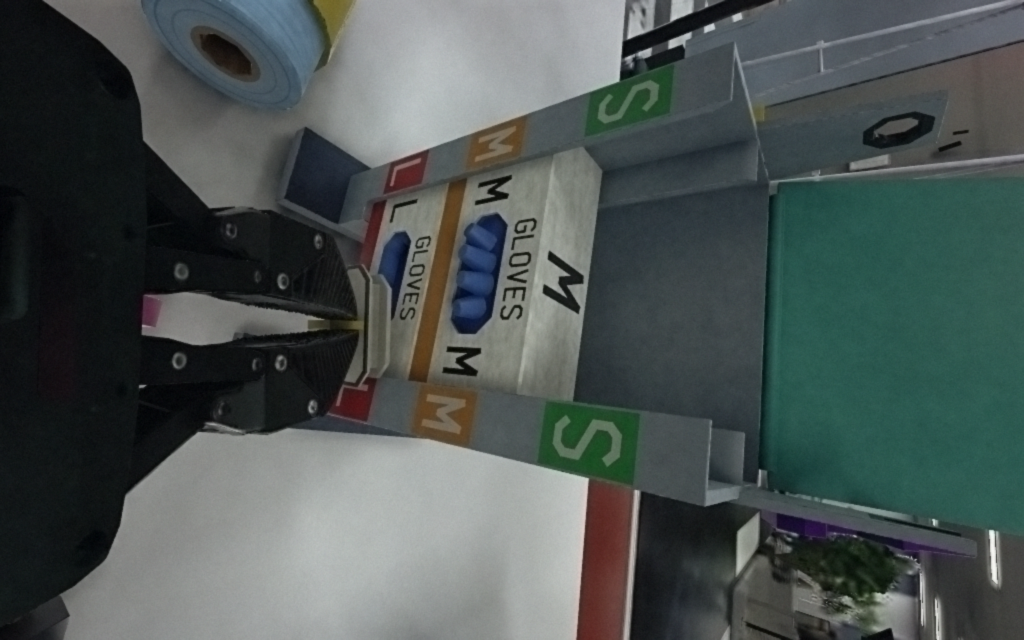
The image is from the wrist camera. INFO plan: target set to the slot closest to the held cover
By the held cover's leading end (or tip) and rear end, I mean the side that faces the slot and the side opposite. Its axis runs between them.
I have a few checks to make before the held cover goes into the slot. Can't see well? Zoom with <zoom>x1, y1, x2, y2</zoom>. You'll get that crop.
<zoom>150, 110, 550, 510</zoom>
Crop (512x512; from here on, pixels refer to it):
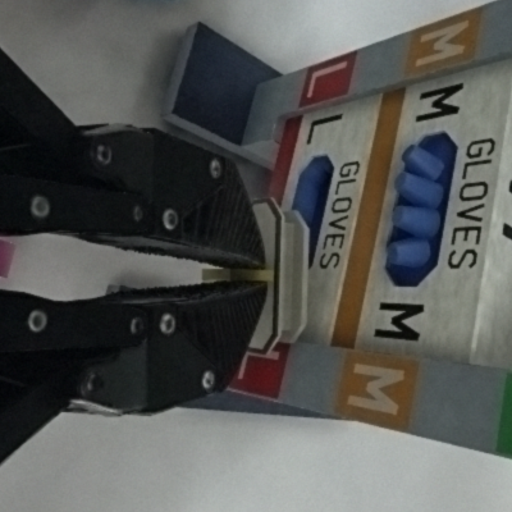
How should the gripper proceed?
Tilt the held cover's rear end 13° toward the top of the picture, pivoting on its leading end. Move the held cover 24.6 mm toward the top of the picture and 21.4 mm away from the viewer. Then guide it straight in.
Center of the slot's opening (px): (304, 217)
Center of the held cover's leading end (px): (288, 276)
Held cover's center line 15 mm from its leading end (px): (252, 275)
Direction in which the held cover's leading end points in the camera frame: [0.63, 0.04, 0.77]
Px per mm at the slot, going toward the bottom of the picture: 2.3
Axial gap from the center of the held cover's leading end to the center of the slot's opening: 11.1 mm
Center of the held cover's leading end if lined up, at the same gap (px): (282, 208)
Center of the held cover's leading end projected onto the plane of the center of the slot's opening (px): (311, 283)
